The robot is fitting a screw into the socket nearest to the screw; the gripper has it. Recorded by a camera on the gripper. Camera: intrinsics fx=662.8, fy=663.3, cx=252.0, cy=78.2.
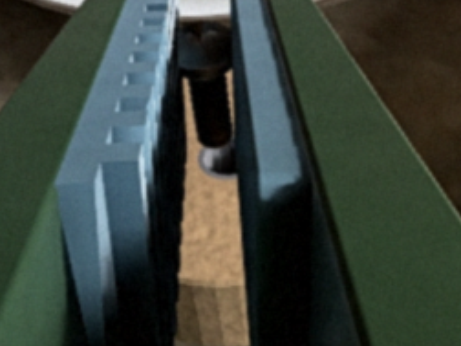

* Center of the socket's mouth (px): (229, 156)
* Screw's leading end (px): (215, 137)
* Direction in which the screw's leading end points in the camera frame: [0.08, 0.80, 0.60]
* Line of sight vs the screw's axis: 48°
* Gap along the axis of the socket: 11.0 mm
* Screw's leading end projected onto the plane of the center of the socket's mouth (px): (223, 198)
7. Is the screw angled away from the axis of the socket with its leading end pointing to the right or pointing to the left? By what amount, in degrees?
Right, 1°
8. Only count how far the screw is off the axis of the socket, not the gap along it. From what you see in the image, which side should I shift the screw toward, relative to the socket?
The right
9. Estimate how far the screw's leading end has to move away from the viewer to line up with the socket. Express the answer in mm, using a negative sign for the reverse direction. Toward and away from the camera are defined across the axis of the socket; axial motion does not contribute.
8.1
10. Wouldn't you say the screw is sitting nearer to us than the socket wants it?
Yes
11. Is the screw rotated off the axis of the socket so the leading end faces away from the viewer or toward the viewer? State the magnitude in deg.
0°
